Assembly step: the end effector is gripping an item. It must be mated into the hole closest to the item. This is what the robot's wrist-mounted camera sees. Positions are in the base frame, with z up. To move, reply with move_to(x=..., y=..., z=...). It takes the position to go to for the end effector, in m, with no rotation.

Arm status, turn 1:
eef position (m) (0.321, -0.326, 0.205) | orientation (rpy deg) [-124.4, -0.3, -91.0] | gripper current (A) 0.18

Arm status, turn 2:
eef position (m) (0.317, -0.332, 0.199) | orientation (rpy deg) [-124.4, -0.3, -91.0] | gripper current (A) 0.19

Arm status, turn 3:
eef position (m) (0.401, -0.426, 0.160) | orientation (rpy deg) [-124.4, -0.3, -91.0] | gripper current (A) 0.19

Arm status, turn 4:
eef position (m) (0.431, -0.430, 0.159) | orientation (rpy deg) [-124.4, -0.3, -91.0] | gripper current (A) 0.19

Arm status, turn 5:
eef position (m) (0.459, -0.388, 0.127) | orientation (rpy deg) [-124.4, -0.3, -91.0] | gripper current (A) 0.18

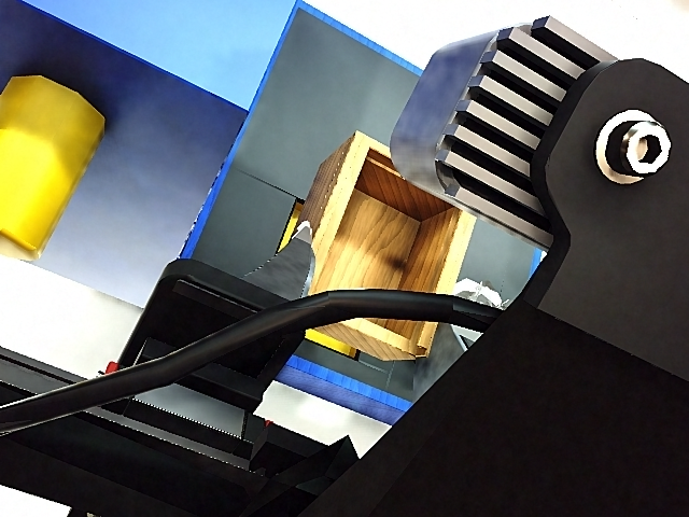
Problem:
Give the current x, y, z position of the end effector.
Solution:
(0.459, -0.388, 0.127)
